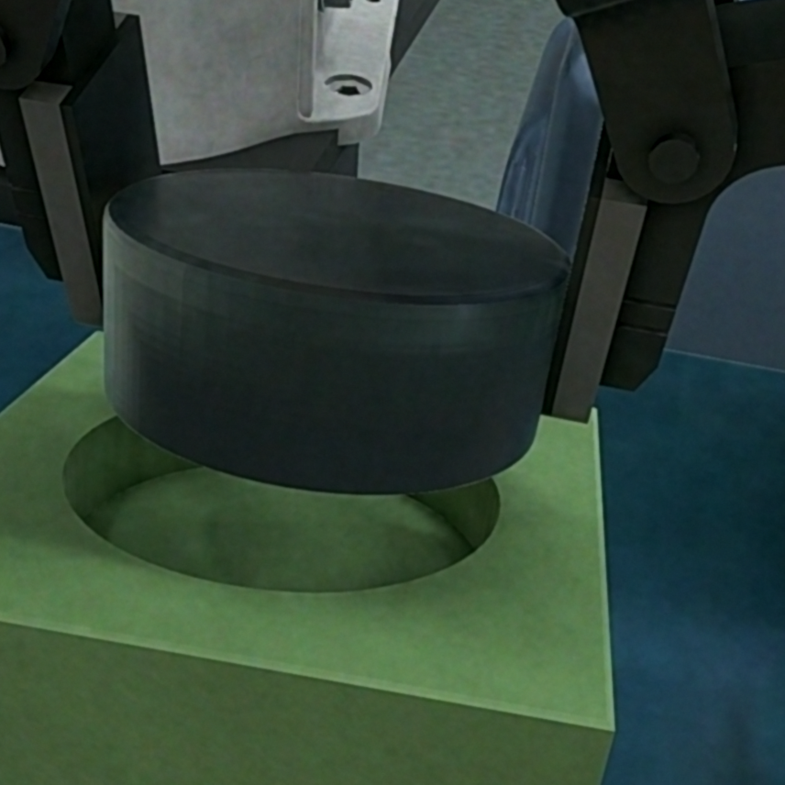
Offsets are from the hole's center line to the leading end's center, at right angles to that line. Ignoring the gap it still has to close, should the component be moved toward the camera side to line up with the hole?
No
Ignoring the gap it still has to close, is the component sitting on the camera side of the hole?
Yes
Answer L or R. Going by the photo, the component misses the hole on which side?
R
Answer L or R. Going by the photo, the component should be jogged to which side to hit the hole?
L
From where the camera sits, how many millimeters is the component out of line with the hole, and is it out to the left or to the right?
4.6 mm, to the right
